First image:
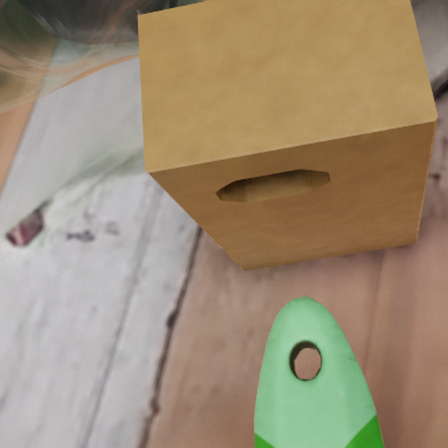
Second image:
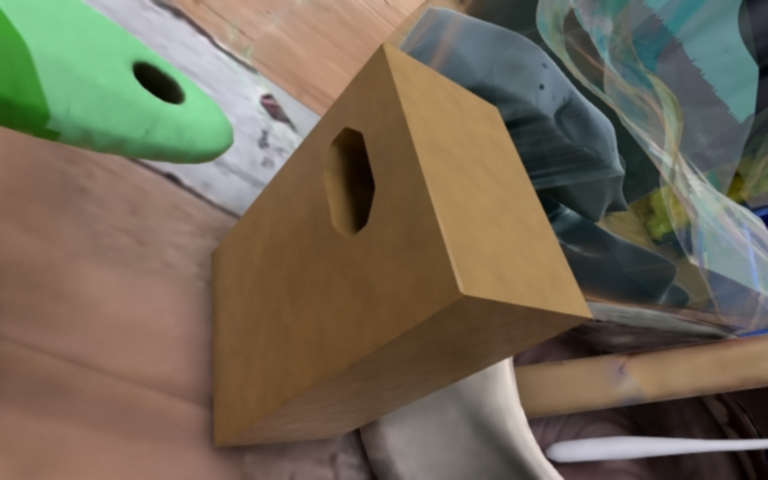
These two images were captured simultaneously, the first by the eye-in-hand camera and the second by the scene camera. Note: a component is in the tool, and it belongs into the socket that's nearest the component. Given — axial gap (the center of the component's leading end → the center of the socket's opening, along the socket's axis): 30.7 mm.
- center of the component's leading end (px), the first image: (300, 299)
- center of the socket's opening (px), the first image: (273, 186)
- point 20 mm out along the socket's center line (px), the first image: (282, 261)
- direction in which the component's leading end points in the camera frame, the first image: [-0.11, -0.87, 0.49]
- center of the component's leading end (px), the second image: (228, 141)
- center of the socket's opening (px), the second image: (347, 180)
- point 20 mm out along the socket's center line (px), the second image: (270, 154)
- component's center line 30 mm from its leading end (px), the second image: (45, 57)
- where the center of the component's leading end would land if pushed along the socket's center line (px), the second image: (357, 184)
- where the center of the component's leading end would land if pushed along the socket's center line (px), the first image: (284, 180)

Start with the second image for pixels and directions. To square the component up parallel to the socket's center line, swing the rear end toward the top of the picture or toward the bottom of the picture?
down

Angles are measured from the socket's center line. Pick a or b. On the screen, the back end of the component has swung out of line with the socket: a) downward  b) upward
b

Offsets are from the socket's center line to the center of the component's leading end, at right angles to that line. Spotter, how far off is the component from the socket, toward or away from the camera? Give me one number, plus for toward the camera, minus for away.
+4.5 mm

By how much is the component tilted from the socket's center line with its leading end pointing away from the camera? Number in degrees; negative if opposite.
6

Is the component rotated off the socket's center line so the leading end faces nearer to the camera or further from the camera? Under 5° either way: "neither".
further

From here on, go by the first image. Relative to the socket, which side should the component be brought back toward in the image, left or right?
Left

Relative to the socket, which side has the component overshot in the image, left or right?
Right
